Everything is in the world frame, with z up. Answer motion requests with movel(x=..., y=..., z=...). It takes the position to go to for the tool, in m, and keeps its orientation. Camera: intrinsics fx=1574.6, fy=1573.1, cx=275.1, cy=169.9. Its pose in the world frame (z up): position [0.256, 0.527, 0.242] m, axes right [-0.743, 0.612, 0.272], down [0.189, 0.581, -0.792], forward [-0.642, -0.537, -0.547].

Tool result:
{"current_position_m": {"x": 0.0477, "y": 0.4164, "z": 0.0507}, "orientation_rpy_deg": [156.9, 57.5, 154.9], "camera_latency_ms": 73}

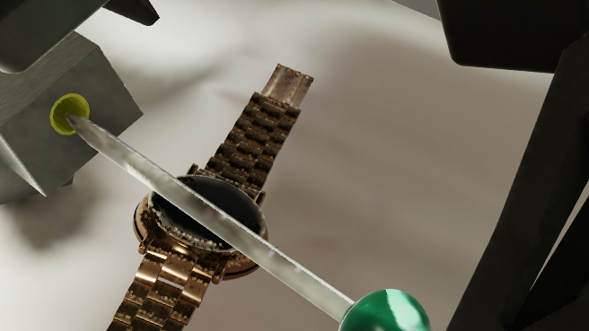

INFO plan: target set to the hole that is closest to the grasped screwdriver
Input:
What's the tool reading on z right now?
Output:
0.0507

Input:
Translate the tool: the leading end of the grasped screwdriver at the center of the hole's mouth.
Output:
movel(x=0.0452, y=0.4152, z=0.0496)

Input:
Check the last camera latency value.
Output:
73 ms
